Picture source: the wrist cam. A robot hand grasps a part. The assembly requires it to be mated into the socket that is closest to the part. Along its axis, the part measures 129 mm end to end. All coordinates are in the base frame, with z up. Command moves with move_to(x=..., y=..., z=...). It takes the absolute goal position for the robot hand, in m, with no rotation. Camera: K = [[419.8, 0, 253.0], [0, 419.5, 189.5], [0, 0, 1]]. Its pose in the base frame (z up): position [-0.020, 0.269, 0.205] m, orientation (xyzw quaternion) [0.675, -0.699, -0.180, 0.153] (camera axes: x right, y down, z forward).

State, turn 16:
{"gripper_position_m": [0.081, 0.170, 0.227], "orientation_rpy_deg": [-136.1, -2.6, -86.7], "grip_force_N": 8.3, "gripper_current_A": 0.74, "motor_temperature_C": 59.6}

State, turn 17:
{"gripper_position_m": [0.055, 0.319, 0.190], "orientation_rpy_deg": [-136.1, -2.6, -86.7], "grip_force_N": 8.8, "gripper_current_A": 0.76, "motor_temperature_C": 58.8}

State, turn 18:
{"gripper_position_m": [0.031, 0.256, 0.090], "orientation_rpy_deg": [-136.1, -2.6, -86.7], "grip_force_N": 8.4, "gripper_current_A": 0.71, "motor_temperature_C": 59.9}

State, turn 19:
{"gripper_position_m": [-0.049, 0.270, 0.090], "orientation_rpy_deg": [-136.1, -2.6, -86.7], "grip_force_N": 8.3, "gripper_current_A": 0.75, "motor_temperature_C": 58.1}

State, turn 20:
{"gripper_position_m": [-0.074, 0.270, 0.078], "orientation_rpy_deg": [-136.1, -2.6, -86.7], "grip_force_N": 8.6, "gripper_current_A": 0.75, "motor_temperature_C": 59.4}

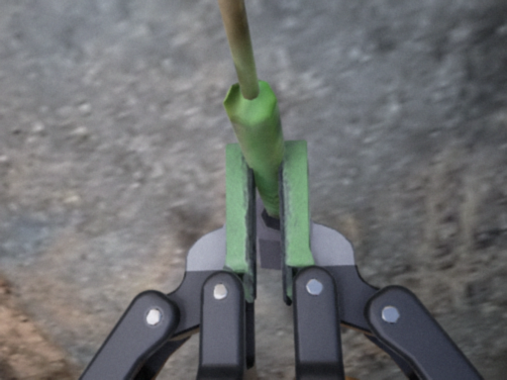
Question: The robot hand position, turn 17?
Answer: [0.055, 0.319, 0.190]
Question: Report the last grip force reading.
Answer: 8.6 N
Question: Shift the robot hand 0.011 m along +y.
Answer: move_to(x=-0.074, y=0.281, z=0.078)
